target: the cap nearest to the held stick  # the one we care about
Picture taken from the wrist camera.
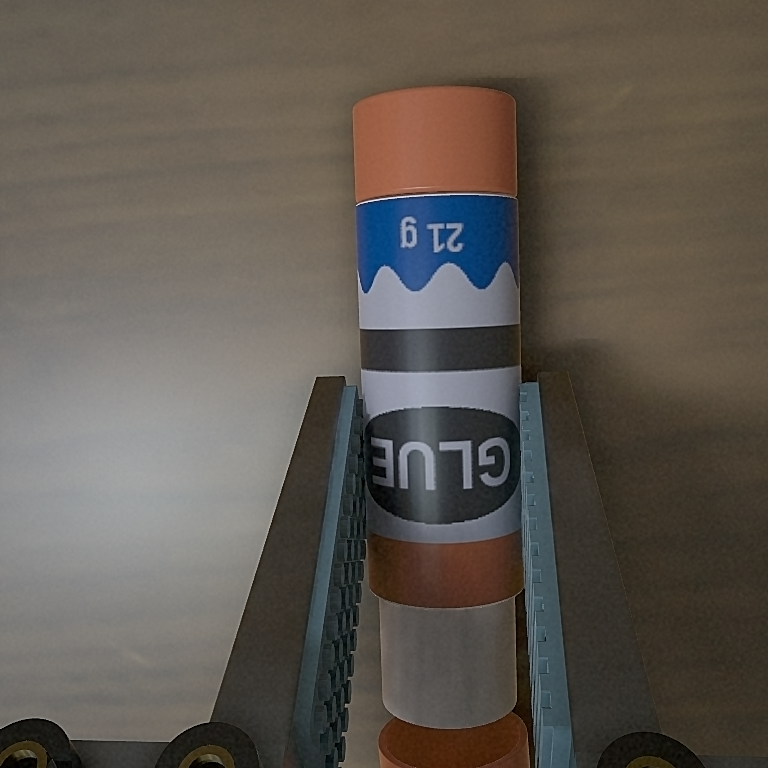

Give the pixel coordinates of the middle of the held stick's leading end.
(449, 697)
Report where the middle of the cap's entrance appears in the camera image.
(452, 734)
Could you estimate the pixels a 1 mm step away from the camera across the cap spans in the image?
2.9
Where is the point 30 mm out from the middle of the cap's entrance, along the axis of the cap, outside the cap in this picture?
(436, 567)
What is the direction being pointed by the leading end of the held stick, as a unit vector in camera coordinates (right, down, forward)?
[0.03, 1.00, 0.09]
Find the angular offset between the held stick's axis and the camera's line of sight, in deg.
65.0
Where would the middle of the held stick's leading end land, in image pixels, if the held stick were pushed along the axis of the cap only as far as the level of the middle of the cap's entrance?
(453, 741)
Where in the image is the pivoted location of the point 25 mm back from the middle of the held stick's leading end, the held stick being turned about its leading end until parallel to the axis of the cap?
(436, 555)
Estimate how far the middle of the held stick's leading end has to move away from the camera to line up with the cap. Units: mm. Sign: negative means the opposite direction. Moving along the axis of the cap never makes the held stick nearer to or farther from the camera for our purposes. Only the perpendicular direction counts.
3
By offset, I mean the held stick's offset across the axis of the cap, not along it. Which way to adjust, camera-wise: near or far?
Far.
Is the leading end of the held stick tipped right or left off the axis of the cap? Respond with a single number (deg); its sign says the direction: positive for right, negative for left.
-3.6
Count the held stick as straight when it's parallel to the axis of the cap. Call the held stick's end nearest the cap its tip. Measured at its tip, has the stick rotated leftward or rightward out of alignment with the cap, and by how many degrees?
Leftward, 3.6°
